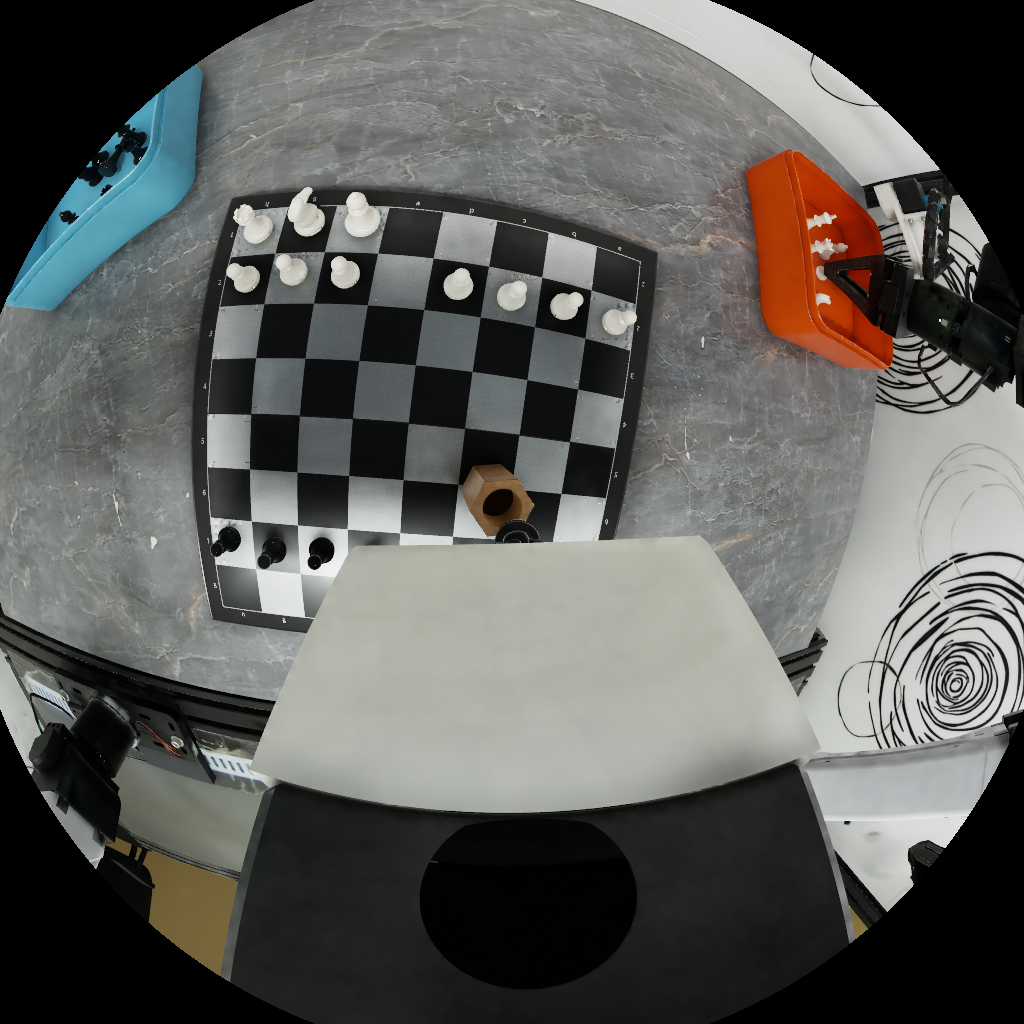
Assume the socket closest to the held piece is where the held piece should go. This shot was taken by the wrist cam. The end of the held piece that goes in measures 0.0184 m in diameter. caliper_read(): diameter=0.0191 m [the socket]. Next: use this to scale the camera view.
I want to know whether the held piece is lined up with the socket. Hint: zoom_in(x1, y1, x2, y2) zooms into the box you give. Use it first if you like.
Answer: zoom_in(450, 470, 570, 590)
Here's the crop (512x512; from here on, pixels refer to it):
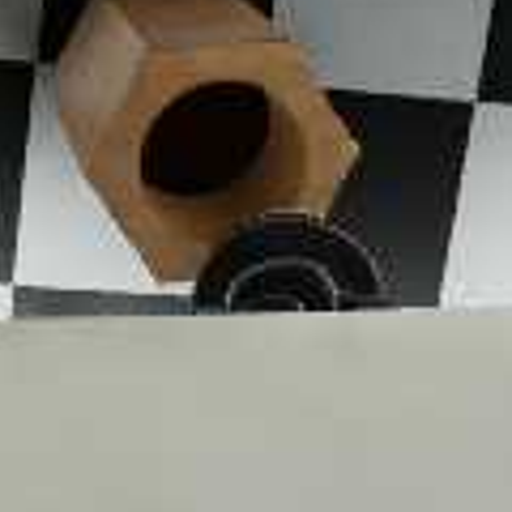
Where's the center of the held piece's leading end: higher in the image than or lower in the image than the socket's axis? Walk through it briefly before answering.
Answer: Leading end at (286, 290), socket at (224, 164)
Gap along the axis ≈ 25.6 mm
Pushed straight in, it lands at (232, 211)
Its miss has a component of 47.4 px down in the image
Scale that way ≈ 8.59 px/mm
Offset = 47.4 / 8.59 = 5.5 mm
Final answer: Lower
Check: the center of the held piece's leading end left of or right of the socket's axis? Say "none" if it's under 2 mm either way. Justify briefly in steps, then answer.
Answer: Leading end at (286, 290), socket at (224, 164)
Gap along the axis ≈ 25.6 mm
Pushed straight in, it lands at (232, 211)
Its miss has a component of 7.8 px right
Scale that way ≈ 8.82 px/mm
Offset = 7.8 / 8.82 = 0.9 mm
Final answer: none
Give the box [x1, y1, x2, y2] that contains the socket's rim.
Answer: [139, 80, 307, 245]
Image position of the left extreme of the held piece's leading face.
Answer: (195, 289)
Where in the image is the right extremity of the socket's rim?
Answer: (308, 158)
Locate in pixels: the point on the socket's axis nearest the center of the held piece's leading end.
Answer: (277, 237)
